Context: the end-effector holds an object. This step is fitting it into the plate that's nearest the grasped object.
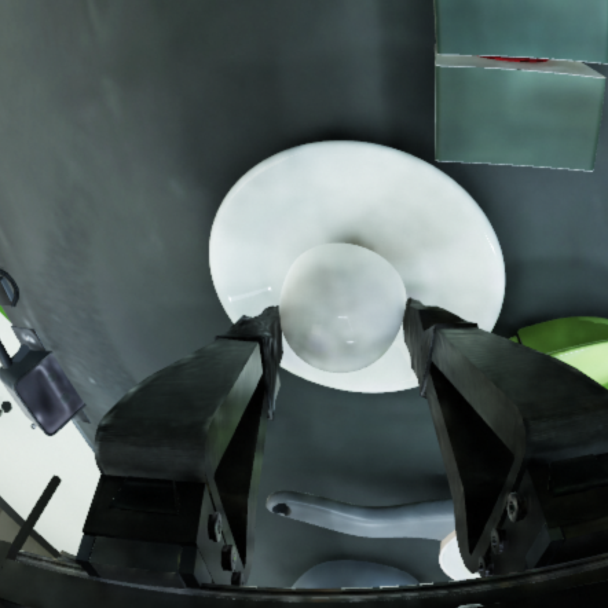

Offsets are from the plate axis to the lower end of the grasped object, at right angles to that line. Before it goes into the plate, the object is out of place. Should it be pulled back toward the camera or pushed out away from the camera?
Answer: Pushed out
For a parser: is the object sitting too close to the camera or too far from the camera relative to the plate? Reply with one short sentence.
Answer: It is too close to the camera.
